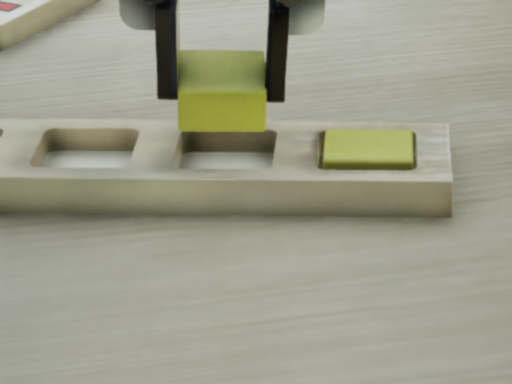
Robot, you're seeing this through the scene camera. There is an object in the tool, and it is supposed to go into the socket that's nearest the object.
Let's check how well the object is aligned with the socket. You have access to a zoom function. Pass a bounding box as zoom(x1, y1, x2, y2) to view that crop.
zoom(110, 0, 330, 220)
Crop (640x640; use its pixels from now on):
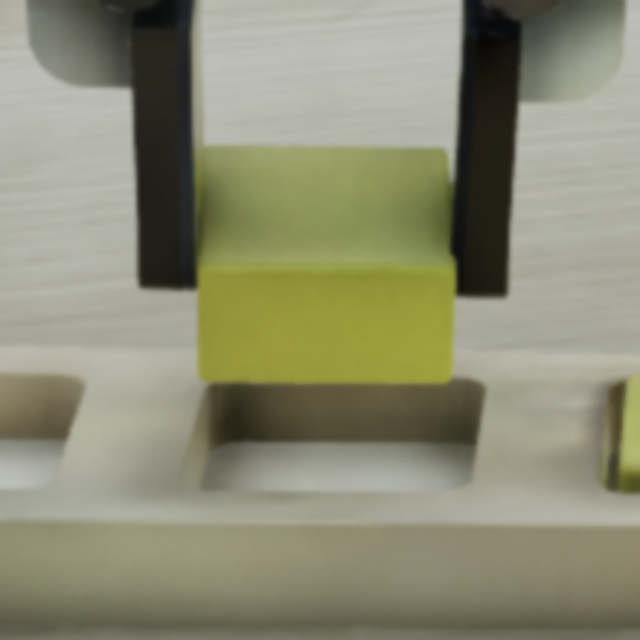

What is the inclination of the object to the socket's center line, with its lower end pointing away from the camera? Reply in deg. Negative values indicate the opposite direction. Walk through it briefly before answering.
If it were straight, the object would be seen about 68° from end-on
It's seen about 59° from end-on
Its top leans 68 - 59 = 9° closer to the camera, so its lower end points farther from the camera
So: 9

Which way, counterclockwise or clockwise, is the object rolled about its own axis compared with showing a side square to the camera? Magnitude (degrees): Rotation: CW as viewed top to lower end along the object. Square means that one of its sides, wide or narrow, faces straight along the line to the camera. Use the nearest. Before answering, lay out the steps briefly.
Across its lower end, its midline runs from (198, 320) to (448, 323)
Square to the camera, that would run from (198, 319) to (448, 324)
So it's rolled about 1° counterclockwise
So: counterclockwise, 1°

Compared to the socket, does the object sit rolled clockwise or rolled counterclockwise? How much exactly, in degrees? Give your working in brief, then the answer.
Across its lower end, its midline runs from (198, 320) to (448, 323)
Matched to the socket, that would run from (199, 314) to (448, 329)
So it's rolled about 6° counterclockwise
So: counterclockwise, 6°

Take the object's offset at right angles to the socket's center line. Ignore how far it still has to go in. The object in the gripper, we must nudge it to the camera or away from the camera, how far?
To the camera, 2.5 mm.

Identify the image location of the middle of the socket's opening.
(335, 431)

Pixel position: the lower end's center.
(323, 321)

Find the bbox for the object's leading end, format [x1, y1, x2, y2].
[197, 258, 452, 387]

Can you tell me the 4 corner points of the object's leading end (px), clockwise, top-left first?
(199, 258), (444, 260), (452, 387), (197, 385)

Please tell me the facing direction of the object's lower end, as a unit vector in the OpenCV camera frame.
[-0.03, 0.83, 0.55]

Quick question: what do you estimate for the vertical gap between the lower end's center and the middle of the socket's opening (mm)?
13.7 mm

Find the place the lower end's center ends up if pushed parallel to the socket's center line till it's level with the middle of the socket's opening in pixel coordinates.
(327, 424)
